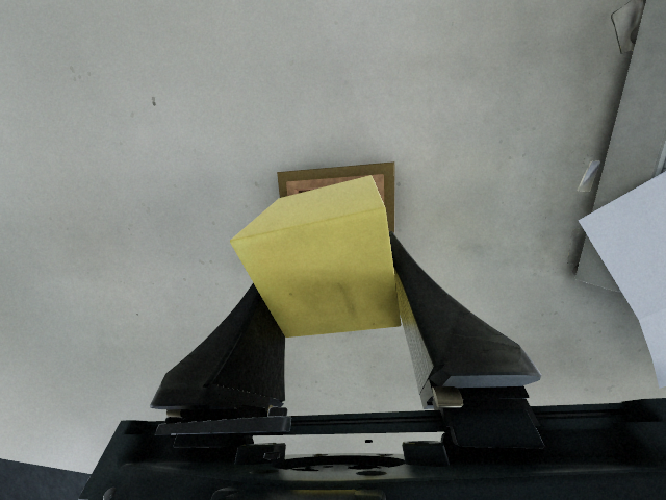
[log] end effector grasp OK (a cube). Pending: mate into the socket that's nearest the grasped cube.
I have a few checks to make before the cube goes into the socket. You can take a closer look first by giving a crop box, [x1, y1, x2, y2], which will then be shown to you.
[250, 130, 430, 310]
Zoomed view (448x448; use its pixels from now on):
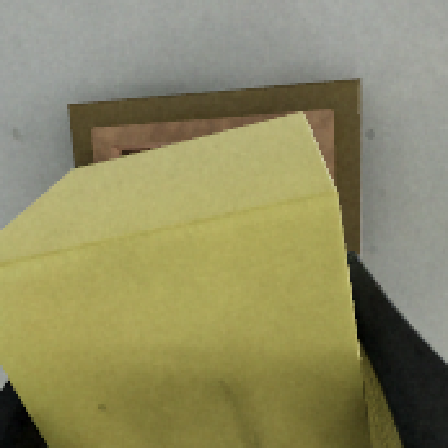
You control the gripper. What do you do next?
Swing the cube's back end 20° up in the image, pivoting on its leading end. Turn it 9° clockwise, as seen from its back end. Shift the cube 1 mm up in the image. Then guide it straight in.
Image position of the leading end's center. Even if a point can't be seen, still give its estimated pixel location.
[211, 249]
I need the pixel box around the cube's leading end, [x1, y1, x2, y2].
[70, 110, 336, 351]
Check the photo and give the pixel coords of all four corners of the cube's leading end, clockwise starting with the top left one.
[70, 169], [303, 110], [336, 320], [143, 351]
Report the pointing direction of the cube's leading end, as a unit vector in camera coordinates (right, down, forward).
[0.09, -0.51, 0.86]
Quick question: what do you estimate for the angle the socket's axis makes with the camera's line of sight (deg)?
6°
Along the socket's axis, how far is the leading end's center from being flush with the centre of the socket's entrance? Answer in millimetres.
Hard to tell when looking along the axis: probably 10 to 26 mm. A look from the side would help.
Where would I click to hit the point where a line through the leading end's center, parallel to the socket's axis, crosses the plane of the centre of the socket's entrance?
[216, 244]
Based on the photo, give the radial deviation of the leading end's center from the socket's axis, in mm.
1 mm
